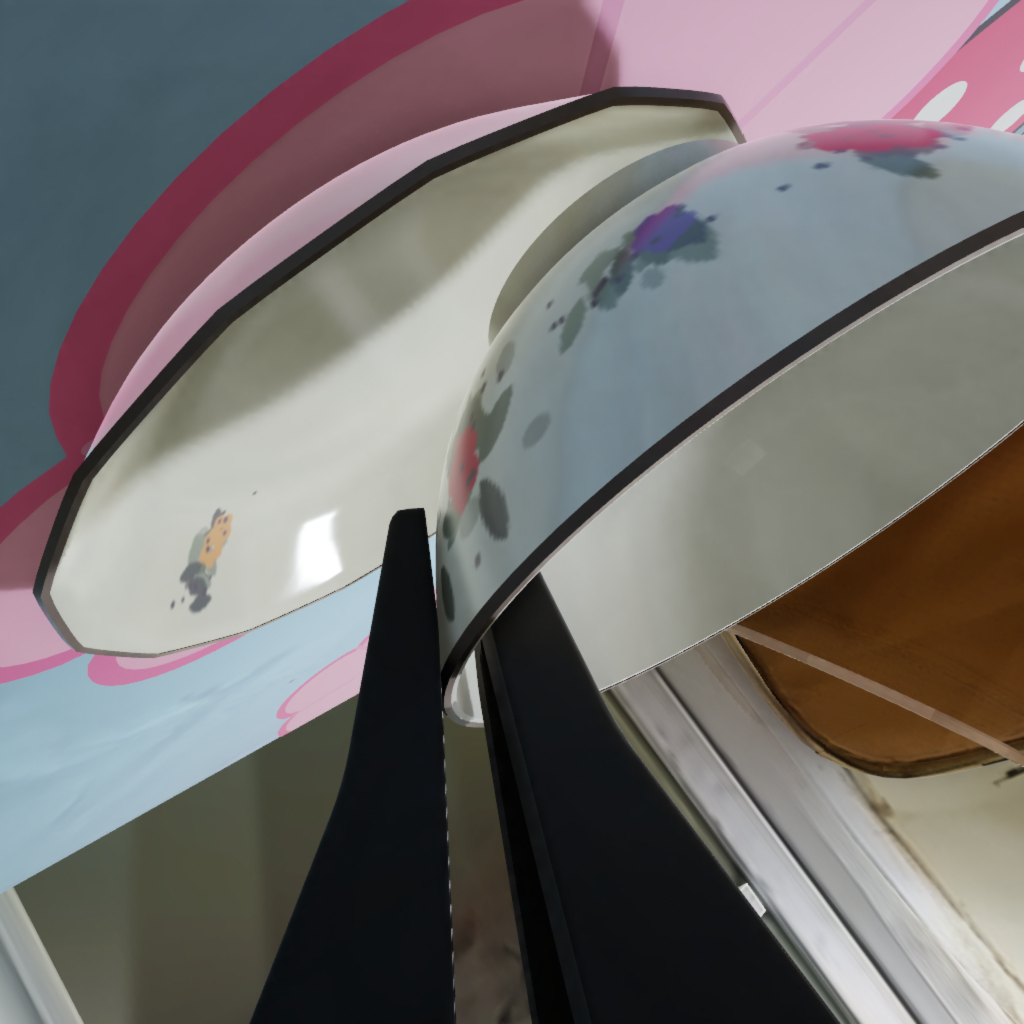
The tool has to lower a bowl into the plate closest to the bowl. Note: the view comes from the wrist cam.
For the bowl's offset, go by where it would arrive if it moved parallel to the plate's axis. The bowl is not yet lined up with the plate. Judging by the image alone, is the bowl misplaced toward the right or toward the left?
Toward the right

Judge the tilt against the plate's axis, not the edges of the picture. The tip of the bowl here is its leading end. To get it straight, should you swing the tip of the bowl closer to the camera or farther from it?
closer

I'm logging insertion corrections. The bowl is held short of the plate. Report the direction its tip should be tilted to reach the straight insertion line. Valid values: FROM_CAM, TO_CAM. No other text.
TO_CAM

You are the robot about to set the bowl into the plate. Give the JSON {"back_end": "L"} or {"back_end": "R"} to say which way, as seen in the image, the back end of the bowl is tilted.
{"back_end": "L"}

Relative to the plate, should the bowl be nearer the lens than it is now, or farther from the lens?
Farther

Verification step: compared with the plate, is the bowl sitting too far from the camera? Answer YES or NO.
NO
